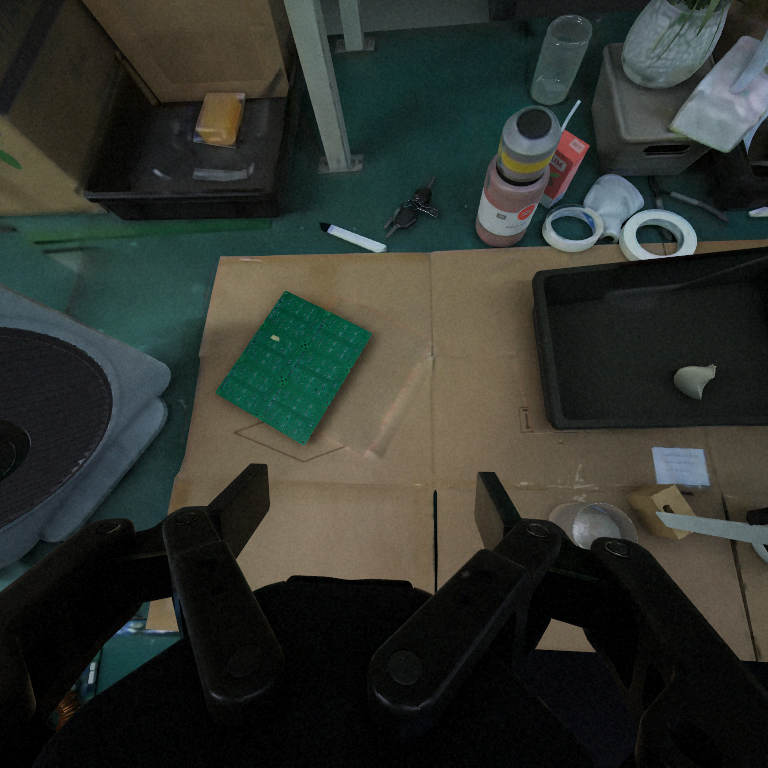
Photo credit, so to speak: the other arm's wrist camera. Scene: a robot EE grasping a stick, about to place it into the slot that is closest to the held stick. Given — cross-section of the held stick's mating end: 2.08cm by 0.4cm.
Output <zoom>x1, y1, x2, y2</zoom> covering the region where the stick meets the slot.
<zoom>600, 470, 700, 570</zoom>
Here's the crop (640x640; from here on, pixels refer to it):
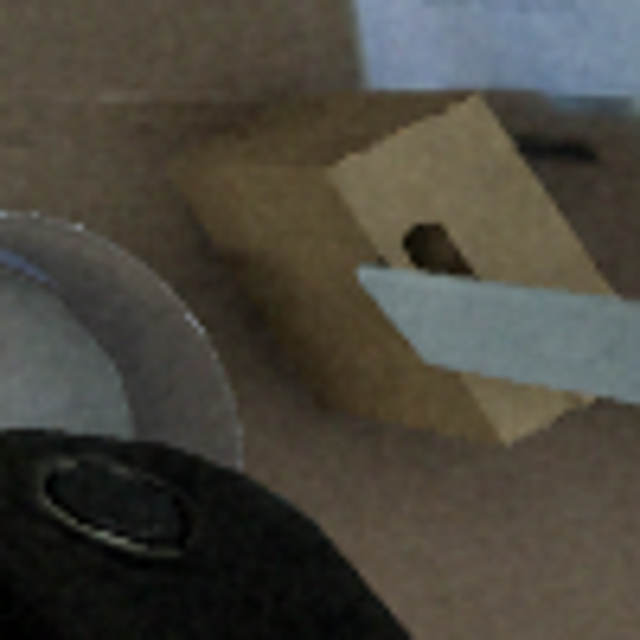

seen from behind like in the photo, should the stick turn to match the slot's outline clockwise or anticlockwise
clockwise

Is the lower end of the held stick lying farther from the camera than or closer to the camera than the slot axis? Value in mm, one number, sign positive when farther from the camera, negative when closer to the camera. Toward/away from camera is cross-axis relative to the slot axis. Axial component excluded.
-12.4

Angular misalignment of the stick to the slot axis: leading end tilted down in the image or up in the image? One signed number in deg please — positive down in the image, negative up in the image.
0

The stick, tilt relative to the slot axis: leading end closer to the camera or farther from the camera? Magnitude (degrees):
farther, 1°

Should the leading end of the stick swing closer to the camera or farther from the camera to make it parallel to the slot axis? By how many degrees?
closer, 1°

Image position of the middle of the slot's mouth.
(457, 290)

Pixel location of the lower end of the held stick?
(397, 314)

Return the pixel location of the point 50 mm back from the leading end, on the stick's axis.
(586, 342)

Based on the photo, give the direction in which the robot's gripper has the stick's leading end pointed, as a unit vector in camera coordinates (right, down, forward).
[0.10, 0.27, 0.96]

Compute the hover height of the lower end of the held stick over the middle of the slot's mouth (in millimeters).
1.5 mm

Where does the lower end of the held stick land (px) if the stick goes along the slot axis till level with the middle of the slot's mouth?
(392, 313)

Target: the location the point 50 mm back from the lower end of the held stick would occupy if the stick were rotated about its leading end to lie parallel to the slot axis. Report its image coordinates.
(592, 340)

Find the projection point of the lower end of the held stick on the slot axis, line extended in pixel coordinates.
(463, 290)
